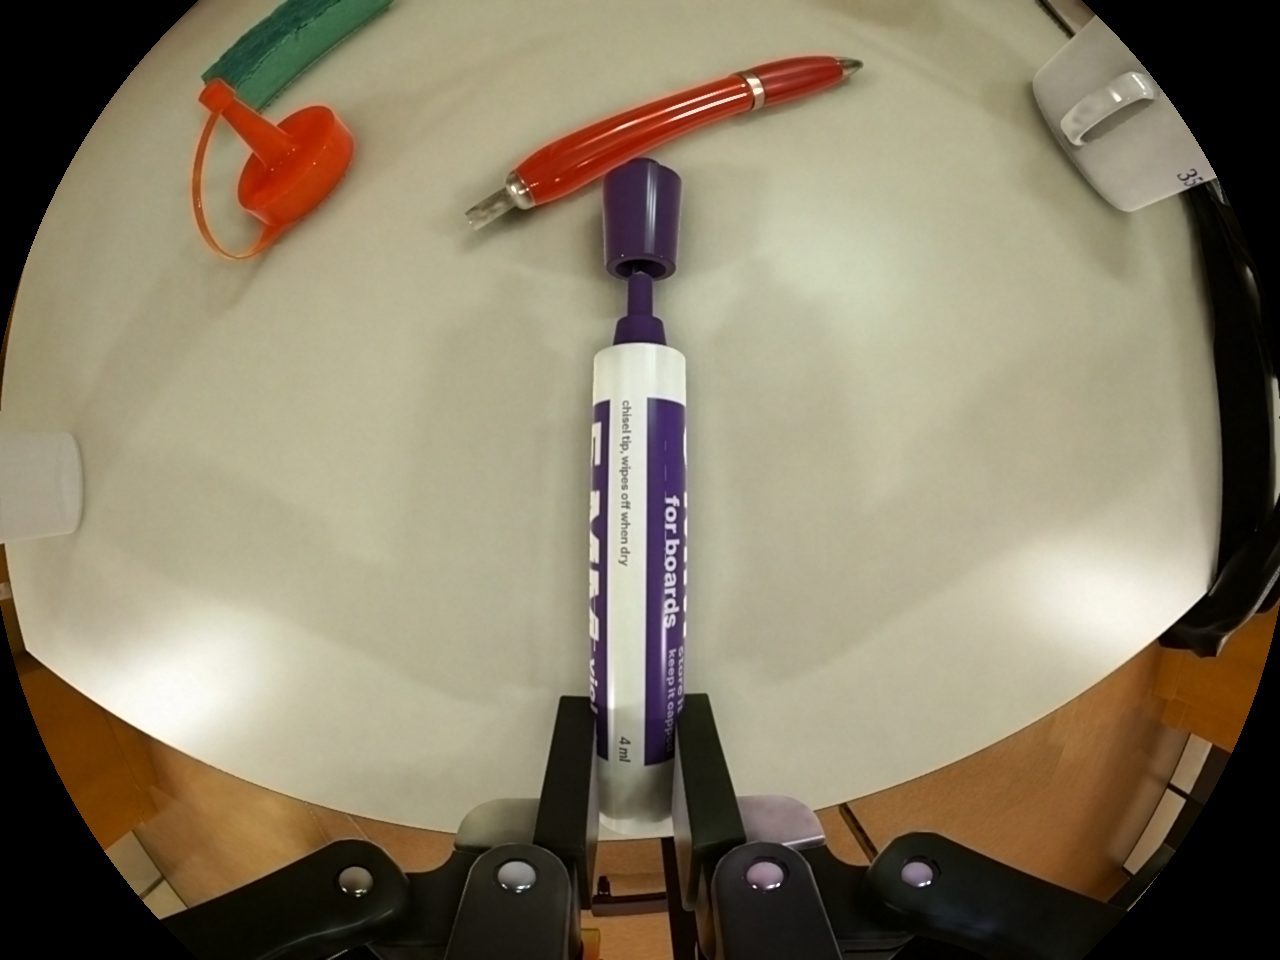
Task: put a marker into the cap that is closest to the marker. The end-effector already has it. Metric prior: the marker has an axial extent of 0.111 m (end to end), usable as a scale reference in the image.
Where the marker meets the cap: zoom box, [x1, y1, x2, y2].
[540, 210, 770, 440]
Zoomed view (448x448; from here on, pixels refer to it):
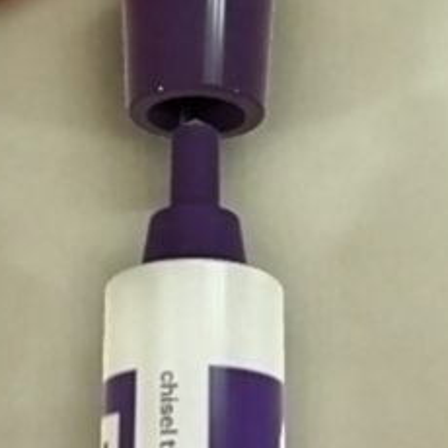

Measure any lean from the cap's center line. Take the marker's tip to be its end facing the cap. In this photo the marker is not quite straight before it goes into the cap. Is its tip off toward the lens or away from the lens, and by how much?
Away from the lens, 6.5°

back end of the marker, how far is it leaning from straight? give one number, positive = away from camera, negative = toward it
-6.5°

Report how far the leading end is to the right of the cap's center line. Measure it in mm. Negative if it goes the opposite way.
-0.1

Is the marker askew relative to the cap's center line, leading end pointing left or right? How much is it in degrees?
0.5 degrees left

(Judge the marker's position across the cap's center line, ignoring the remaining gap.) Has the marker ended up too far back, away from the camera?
No

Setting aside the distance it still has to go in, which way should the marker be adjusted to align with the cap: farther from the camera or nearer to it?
Farther
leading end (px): [195, 119]
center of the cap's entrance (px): [196, 116]
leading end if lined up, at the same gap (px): [195, 147]
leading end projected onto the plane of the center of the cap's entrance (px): [196, 87]
